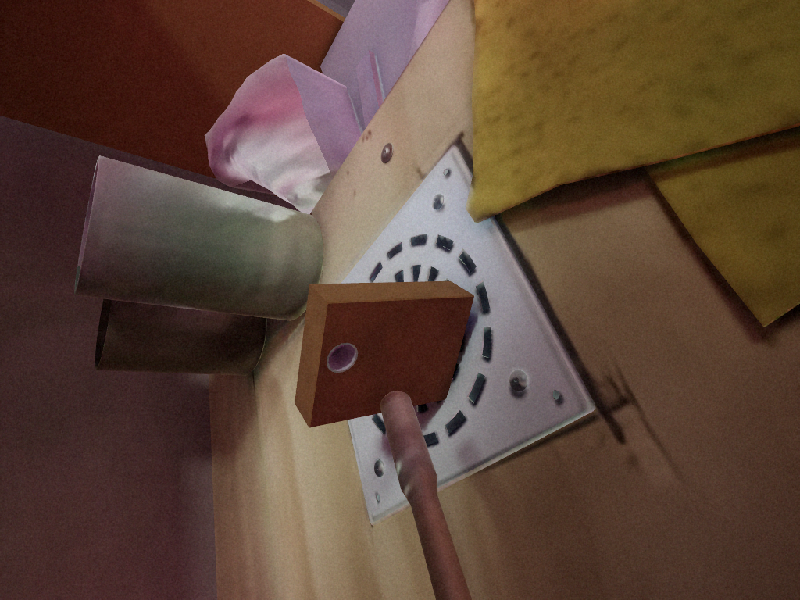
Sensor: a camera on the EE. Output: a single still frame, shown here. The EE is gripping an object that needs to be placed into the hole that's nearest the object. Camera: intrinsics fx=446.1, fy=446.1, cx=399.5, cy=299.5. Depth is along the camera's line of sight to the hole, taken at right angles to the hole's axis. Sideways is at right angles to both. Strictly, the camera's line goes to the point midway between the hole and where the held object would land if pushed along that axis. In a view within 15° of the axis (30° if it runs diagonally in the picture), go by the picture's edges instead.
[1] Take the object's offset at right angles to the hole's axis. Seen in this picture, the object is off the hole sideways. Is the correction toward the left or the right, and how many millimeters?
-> Toward the left, 4.0 mm
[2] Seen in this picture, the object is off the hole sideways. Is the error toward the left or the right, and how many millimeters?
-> Toward the right, 4.0 mm
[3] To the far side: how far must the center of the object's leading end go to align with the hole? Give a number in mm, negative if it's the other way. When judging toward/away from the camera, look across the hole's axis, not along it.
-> -6.4
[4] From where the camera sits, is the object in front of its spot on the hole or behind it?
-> behind
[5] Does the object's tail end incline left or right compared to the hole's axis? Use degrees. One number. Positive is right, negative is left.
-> -17.6
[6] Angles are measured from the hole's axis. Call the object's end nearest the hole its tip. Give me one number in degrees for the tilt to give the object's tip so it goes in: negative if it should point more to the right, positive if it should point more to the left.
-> +17.6°
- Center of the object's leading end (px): (394, 401)
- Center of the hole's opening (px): (342, 357)
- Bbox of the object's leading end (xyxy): [379, 389, 410, 413]
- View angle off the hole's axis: 40.5°
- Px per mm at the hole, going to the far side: 2.0
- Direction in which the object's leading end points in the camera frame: [-0.21, -0.50, 0.84]
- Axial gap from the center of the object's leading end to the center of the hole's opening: 28.9 mm
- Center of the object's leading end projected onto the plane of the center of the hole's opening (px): (358, 360)
